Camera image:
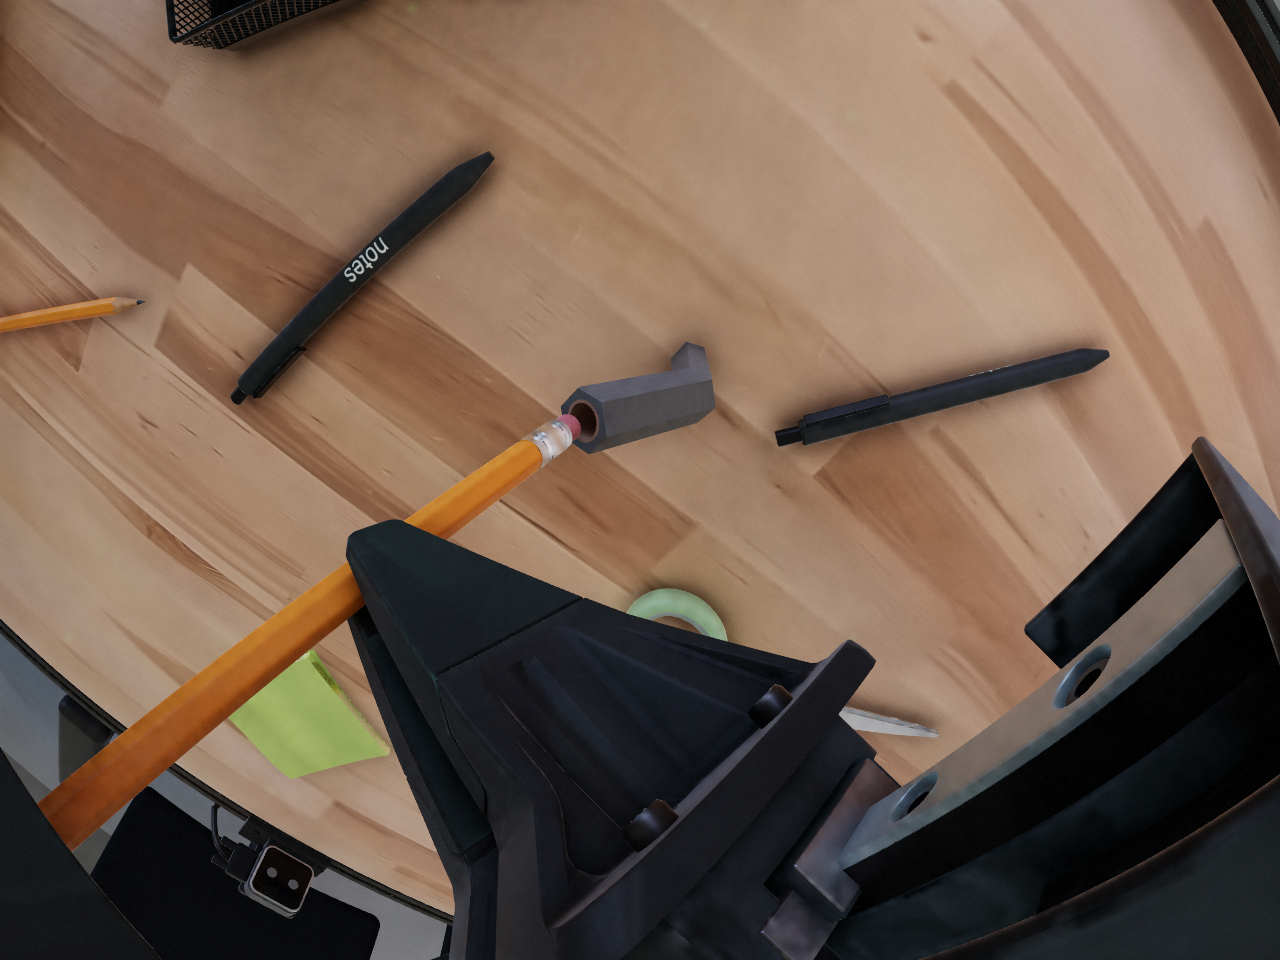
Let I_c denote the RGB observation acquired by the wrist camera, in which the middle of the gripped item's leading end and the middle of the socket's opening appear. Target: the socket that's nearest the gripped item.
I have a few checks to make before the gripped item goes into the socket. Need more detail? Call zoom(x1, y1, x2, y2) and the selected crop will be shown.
zoom(460, 350, 660, 550)
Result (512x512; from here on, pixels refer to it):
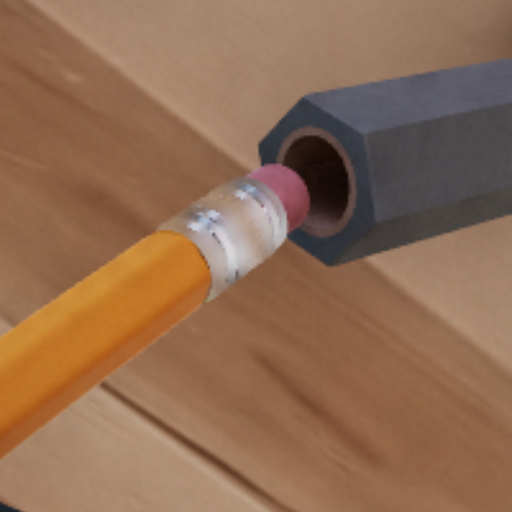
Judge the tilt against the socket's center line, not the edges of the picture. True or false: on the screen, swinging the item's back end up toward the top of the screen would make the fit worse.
False
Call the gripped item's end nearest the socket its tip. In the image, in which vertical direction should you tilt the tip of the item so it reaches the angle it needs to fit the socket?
Down
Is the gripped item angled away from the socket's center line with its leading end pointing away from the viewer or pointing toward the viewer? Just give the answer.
away
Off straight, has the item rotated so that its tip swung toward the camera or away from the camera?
Away from the camera
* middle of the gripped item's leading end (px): (282, 194)
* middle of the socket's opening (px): (314, 182)
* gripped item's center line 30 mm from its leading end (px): (95, 327)
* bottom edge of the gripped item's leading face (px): (295, 226)
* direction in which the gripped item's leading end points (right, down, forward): [0.43, -0.43, 0.80]
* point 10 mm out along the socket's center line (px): (240, 200)
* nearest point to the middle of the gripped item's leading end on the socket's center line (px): (280, 190)
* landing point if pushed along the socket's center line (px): (316, 185)
